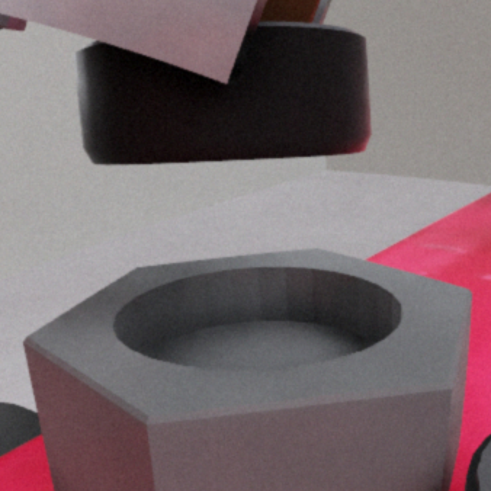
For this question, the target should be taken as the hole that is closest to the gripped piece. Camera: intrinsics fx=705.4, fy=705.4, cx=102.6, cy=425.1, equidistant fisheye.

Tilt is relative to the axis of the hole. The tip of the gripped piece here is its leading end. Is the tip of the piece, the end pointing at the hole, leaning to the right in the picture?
No
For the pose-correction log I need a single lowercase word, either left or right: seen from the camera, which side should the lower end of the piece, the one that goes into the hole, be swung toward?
right
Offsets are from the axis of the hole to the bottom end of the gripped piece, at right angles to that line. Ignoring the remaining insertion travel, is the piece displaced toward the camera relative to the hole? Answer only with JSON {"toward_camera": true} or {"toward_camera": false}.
{"toward_camera": false}
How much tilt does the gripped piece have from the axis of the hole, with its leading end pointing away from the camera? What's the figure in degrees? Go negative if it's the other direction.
-4
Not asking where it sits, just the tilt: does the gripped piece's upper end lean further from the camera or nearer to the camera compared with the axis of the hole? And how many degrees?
Further, 4°
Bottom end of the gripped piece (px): (228, 152)
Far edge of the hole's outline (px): (252, 267)
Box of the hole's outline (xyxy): [114, 266, 403, 369]
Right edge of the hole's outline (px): (399, 301)
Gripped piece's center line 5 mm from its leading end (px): (225, 112)
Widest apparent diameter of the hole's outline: 290 px
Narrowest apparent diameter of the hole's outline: 102 px
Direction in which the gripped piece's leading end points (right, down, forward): [0.10, 0.91, 0.41]
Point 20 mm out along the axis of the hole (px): (243, 144)
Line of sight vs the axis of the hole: 70°
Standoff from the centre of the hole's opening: 19 mm
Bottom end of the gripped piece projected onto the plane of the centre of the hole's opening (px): (241, 295)
